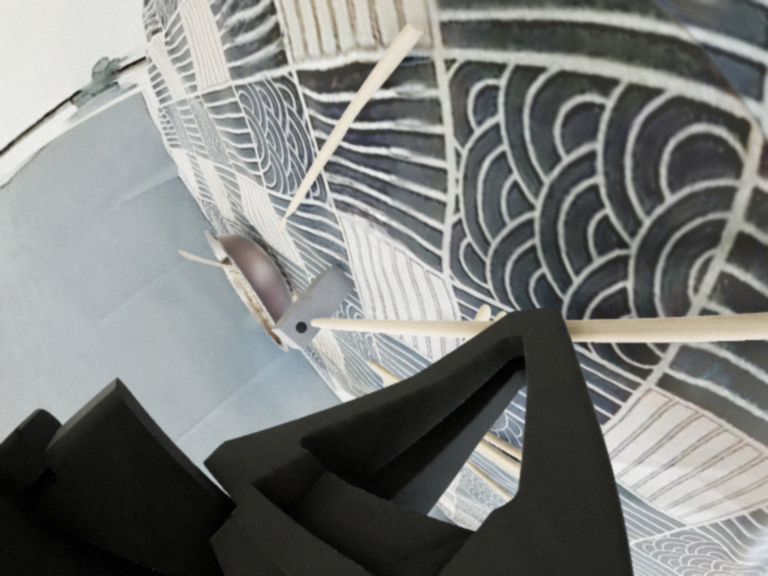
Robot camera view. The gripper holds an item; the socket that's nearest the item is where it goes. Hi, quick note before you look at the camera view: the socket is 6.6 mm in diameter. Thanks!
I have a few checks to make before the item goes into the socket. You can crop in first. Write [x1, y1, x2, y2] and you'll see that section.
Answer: [270, 270, 370, 370]
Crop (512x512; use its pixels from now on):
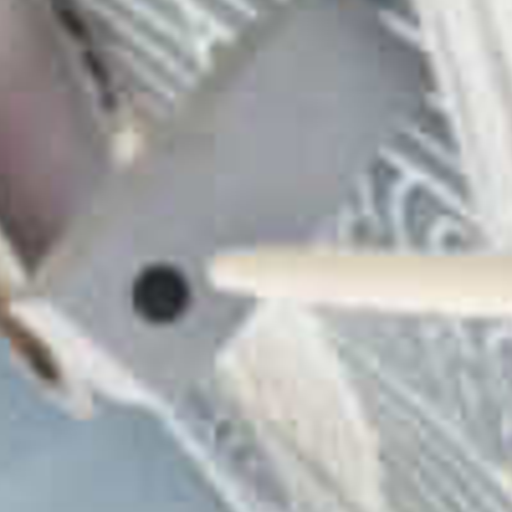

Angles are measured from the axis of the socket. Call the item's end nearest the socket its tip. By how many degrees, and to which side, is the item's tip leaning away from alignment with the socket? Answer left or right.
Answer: 13 degrees, left

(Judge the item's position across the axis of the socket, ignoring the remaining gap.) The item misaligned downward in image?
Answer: No

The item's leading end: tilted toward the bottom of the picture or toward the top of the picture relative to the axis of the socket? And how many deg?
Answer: Up, 3 degrees

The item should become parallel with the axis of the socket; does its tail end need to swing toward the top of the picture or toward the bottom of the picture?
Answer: Up

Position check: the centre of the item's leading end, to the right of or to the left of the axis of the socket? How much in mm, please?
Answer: Right, 4 mm

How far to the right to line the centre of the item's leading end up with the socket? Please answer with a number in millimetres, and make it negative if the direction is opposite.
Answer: -4

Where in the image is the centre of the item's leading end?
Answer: [221, 269]

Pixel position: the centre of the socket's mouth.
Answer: [161, 295]

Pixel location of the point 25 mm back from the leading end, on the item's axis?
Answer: [339, 276]

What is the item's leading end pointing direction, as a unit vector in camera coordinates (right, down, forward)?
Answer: [-0.61, 0.06, 0.79]

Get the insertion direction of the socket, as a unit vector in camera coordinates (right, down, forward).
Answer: [-0.43, 0.13, 0.89]

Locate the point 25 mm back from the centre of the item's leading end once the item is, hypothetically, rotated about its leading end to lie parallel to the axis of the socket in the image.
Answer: [284, 259]

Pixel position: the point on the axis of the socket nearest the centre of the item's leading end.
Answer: [179, 292]

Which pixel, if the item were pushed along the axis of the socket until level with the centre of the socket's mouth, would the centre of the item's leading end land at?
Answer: [201, 272]
